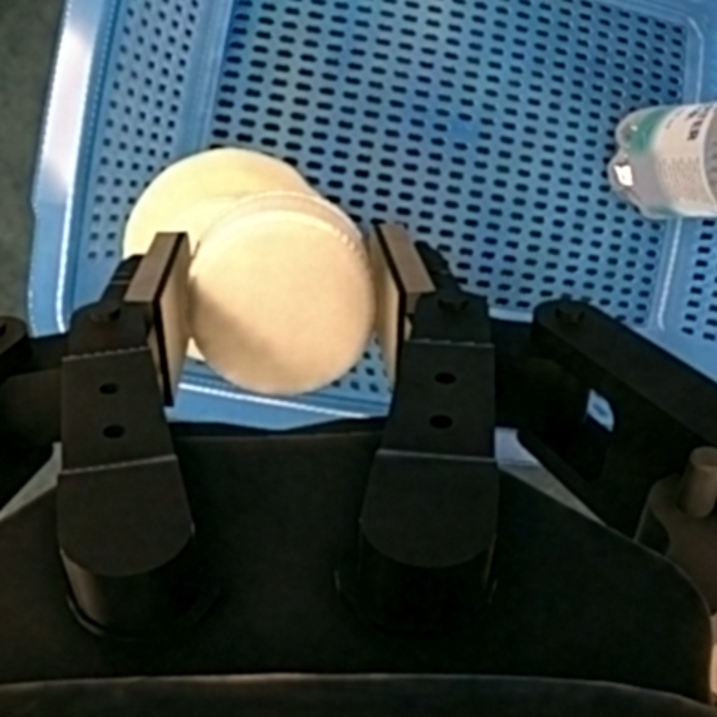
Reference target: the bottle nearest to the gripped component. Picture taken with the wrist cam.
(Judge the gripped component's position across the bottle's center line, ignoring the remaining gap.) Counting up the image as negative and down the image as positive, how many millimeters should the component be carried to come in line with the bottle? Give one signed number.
+1.5 mm
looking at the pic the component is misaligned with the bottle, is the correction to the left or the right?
to the left
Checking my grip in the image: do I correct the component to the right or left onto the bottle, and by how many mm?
Left, 14.1 mm
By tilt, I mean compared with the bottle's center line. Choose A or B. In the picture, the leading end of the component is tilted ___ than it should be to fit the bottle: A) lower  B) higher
B
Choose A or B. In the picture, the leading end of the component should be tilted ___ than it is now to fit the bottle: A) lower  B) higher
A
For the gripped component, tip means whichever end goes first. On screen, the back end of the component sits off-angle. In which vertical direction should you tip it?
Up
